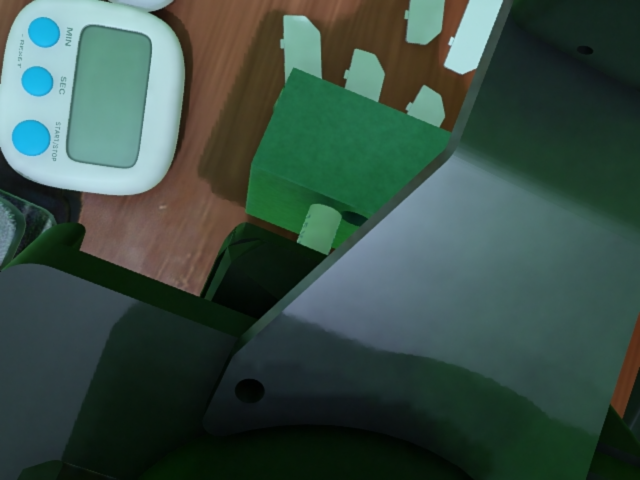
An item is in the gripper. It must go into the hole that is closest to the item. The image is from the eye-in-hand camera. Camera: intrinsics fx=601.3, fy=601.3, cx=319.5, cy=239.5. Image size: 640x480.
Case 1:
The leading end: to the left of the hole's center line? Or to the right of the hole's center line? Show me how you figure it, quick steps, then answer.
Leading end at x=326, y=210, hole at x=355, y=219
Gap along the axis ≈ 2.7 mm
Pushed straight in, it lands at x=329, y=203
Its miss has a component of 30.4 px to the left
Scale that way ≈ 3.18 px/mm
Offset = 30.4 / 3.18 = 9.6 mm
Final answer: left

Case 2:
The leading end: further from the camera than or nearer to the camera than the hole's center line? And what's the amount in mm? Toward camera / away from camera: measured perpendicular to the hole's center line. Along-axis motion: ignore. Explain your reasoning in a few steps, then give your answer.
Leading end at x=326, y=210, hole at x=355, y=219
Gap along the axis ≈ 2.7 mm
Pushed straight in, it lands at x=329, y=203
Its miss has a component of 6.1 px nearer to the camera
Scale that way ≈ 1.14 px/mm
Offset = 6.1 / 1.14 = 5.4 mm
Final answer: nearer, 5.4 mm

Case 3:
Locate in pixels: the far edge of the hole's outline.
x=353, y=224

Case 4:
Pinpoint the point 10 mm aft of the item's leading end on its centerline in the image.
x=315, y=239

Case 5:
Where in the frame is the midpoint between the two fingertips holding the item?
x=304, y=272

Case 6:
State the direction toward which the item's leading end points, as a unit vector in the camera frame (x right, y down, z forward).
[0.33, -0.89, 0.31]

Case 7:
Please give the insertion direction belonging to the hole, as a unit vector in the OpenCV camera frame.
[0.34, -0.89, 0.30]

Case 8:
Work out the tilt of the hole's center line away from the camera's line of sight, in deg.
69°

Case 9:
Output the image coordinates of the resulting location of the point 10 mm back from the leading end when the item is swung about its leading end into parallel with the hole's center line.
x=315, y=239

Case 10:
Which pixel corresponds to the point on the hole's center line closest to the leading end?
x=352, y=226
